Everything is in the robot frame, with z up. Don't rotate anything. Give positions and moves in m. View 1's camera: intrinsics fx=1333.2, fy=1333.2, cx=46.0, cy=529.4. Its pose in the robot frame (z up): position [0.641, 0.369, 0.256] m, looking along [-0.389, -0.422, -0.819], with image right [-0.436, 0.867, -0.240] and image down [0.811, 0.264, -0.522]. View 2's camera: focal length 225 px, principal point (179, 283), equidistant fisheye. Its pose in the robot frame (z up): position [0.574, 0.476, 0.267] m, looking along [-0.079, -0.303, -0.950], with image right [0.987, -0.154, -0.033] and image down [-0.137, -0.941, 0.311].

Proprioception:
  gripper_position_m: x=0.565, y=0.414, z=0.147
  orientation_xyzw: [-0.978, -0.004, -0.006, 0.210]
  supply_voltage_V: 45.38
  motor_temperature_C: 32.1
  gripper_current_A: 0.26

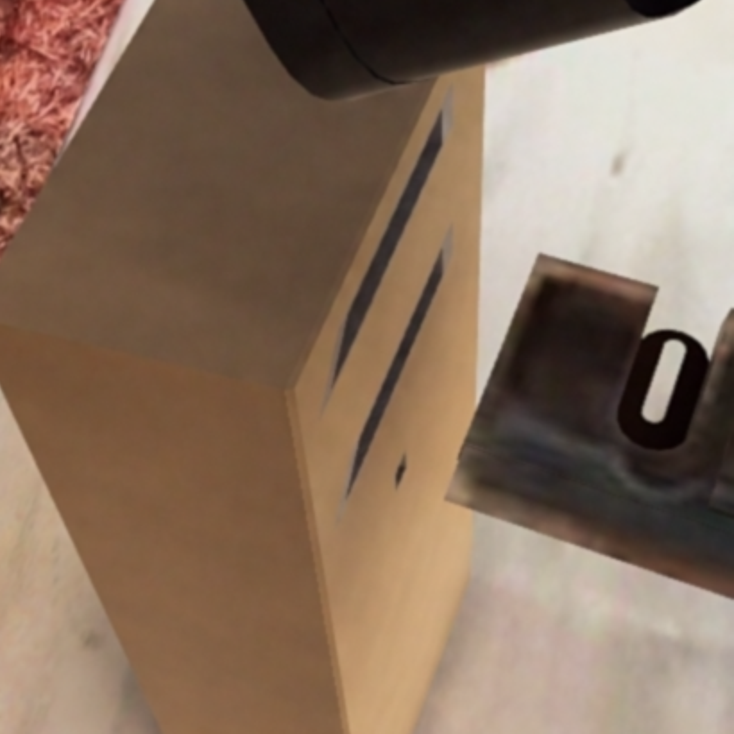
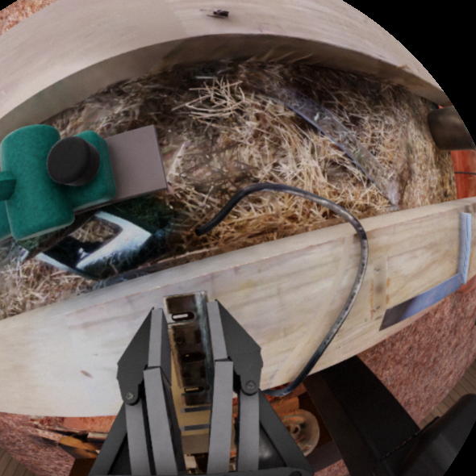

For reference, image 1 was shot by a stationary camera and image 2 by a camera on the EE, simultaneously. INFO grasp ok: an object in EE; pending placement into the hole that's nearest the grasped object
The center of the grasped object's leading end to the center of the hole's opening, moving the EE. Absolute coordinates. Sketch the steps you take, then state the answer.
Now at x=0.565, y=0.414, z=0.147
Move by x=0.000, y=-0.009, z=-0.003
x: 0.565 + 0.000 = 0.565
y: 0.414 - 0.009 = 0.405
z: 0.147 - 0.003 = 0.144
Final answer: x=0.565, y=0.405, z=0.144
